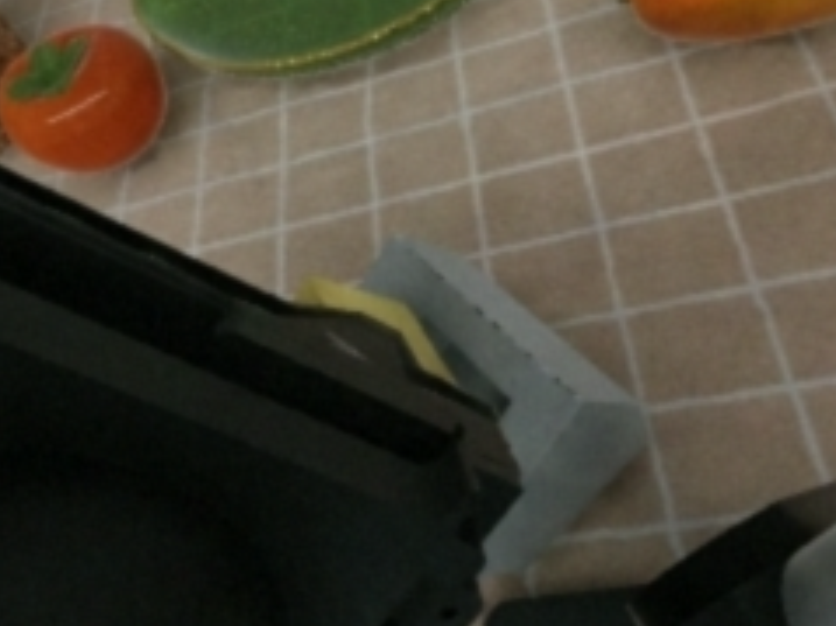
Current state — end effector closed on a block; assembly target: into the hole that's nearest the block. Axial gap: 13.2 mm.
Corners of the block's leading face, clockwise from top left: (405, 303), (460, 383), (384, 481), (342, 393)
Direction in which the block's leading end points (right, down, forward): [0.74, 0.29, 0.61]
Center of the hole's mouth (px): (430, 409)

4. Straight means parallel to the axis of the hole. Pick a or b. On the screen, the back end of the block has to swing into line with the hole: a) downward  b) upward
a

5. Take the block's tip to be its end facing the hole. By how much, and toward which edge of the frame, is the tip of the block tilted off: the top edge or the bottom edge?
10° toward the bottom edge
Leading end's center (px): (395, 389)
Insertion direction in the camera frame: [0.62, 0.14, 0.77]

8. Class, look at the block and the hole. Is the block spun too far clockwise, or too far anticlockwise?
clockwise

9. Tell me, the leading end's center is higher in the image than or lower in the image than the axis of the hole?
Higher

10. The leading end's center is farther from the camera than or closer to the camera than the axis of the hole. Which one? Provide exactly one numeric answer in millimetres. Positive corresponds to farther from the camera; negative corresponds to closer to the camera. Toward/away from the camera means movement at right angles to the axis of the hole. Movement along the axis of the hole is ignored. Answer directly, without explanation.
2.5

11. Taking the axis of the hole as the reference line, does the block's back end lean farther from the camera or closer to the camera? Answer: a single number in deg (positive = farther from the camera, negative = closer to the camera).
11

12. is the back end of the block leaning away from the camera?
yes
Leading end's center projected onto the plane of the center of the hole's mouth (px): (424, 390)
